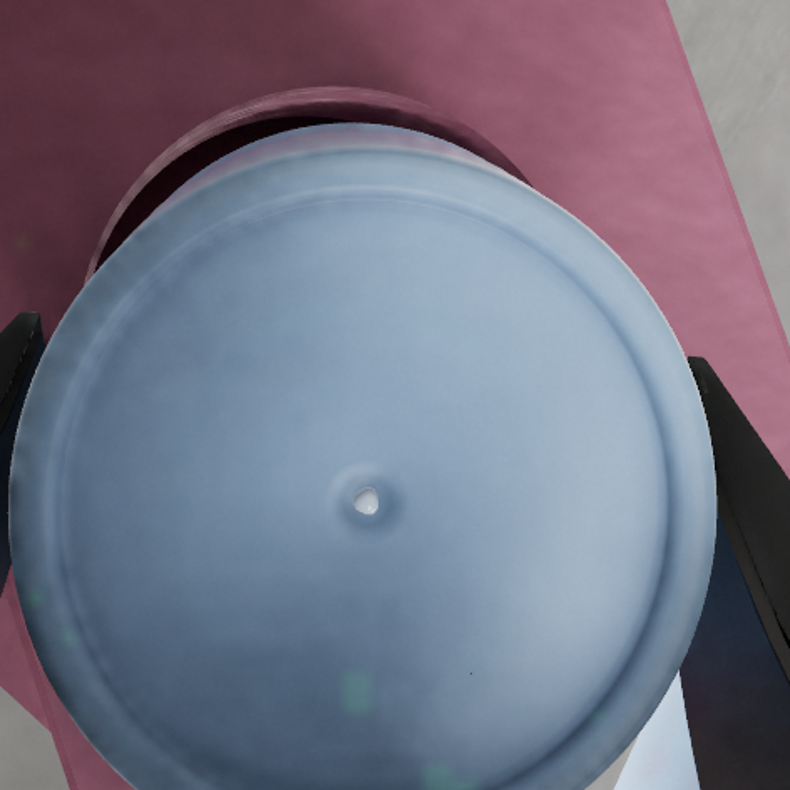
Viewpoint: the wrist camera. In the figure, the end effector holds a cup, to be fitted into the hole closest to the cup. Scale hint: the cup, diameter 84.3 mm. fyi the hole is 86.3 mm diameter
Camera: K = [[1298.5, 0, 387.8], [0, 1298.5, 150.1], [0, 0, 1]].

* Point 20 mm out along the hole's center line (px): [361, 344]

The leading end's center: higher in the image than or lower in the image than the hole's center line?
Lower
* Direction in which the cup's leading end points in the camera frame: [-0.04, 0.09, 1.00]
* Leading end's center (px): [351, 382]
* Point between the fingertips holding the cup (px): [367, 377]

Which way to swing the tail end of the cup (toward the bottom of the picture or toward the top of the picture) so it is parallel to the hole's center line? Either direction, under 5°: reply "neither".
neither

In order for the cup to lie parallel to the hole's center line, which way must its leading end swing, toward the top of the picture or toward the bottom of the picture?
Down

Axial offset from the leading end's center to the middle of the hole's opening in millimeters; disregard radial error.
Hard to tell when looking along the axis: about 0 to 14 mm. A side view would help.
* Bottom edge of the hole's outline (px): [339, 606]
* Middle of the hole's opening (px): [340, 340]
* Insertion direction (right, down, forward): [-0.20, 0.11, 0.97]
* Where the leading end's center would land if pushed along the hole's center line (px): [344, 380]
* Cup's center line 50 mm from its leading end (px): [355, 418]
